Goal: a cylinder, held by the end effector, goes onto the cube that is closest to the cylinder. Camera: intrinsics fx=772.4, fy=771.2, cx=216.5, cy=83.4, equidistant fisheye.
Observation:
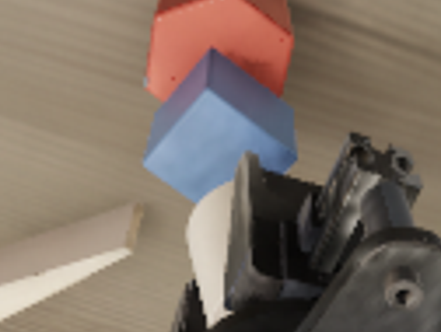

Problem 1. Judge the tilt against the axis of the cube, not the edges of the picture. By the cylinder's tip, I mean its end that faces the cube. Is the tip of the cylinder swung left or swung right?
It's swung left.
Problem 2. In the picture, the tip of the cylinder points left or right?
left
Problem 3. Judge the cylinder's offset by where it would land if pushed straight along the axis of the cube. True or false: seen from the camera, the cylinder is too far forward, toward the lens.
False
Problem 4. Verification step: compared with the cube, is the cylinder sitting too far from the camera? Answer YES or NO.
YES
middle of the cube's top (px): (220, 163)
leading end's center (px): (251, 228)
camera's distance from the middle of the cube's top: 19.3 cm
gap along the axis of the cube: 24 mm
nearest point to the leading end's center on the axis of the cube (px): (216, 217)
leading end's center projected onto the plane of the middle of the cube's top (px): (250, 173)
